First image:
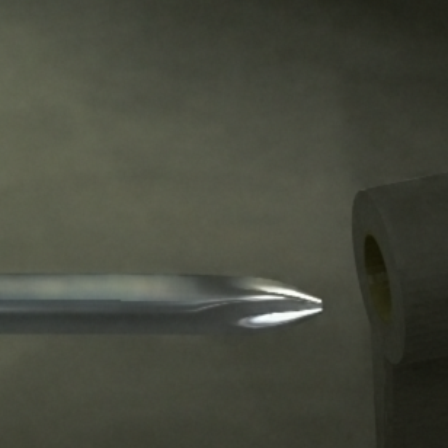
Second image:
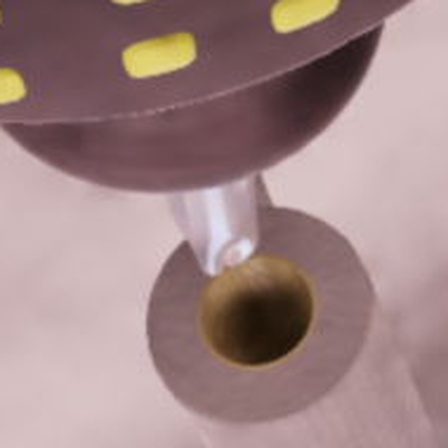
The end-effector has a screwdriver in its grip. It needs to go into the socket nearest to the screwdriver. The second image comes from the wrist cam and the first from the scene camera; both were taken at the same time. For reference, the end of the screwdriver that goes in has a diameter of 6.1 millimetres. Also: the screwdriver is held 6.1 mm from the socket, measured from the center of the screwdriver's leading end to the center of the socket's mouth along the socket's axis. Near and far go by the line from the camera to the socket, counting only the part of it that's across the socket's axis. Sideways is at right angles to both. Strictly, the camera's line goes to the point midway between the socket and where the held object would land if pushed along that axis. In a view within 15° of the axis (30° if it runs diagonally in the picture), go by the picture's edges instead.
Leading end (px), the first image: (321, 306)
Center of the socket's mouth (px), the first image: (377, 277)
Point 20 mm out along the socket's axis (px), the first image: (182, 317)
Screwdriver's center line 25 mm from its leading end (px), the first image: (71, 304)
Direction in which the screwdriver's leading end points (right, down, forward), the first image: [1.00, 0.01, 0.06]
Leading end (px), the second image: (223, 262)
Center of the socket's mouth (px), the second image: (256, 310)
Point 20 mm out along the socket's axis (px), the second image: (191, 191)
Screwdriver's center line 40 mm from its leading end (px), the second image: (179, 23)
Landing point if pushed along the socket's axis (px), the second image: (242, 295)
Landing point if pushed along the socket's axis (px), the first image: (379, 294)

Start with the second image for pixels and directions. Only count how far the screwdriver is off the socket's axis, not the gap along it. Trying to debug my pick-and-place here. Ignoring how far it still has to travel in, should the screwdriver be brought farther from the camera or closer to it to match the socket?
Closer

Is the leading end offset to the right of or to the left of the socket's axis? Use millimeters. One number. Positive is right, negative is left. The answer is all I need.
-0.4

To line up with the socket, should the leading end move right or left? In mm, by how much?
Right, 0.4 mm

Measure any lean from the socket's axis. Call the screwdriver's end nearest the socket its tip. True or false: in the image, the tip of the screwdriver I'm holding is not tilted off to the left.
False

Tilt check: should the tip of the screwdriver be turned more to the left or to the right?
right

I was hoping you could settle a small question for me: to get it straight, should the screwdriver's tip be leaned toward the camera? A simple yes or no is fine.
Yes

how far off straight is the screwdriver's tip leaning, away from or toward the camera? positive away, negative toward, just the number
+10°

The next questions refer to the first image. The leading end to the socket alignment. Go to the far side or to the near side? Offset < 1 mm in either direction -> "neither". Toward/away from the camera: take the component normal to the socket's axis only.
neither

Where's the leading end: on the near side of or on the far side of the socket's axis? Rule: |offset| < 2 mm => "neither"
neither

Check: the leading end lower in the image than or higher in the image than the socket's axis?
Lower

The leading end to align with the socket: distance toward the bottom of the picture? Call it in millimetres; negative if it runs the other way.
-1.7
